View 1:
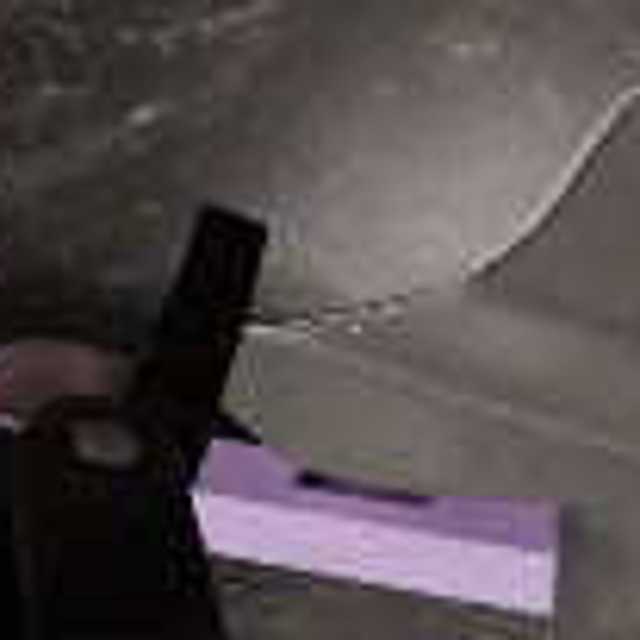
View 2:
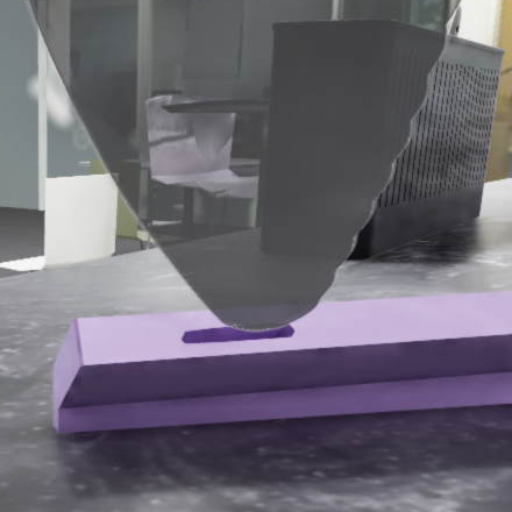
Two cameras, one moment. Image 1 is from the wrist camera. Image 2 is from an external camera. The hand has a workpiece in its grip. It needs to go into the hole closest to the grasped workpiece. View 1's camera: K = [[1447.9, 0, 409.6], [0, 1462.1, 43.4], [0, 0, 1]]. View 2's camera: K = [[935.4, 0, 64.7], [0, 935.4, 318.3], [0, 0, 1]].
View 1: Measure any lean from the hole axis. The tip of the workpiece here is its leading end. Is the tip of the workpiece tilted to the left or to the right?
The tip is tilted to the left.
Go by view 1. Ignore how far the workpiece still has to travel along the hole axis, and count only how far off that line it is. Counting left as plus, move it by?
-4.5 mm
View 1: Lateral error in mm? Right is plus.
-4.5 mm
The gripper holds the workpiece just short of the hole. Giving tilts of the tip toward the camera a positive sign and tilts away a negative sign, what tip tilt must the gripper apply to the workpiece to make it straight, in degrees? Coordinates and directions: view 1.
+19°
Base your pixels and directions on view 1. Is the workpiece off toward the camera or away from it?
away
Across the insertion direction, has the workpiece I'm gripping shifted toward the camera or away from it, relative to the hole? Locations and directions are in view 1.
It has shifted away from the camera.
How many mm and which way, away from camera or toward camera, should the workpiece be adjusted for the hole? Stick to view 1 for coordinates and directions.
2.7 mm toward the camera.
